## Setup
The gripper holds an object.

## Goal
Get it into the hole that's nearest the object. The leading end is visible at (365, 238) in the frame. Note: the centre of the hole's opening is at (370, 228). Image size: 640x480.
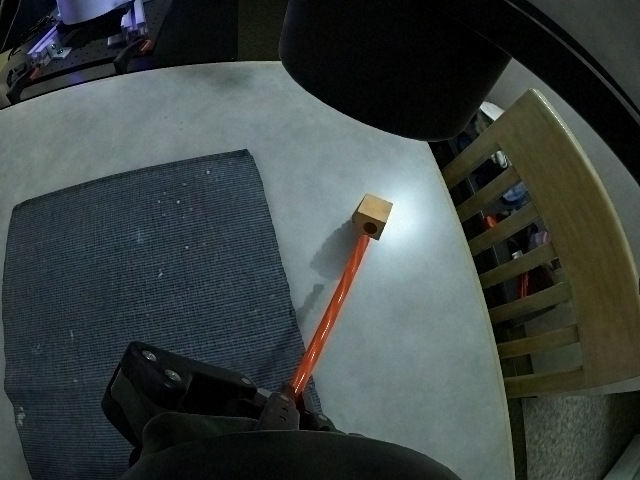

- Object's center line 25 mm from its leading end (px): (357, 257)
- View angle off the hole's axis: 41.4 degrees
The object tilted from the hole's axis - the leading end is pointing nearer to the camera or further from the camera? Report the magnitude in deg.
2.0 degrees further
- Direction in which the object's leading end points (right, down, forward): [0.37, -0.61, 0.70]
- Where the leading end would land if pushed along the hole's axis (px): (369, 229)
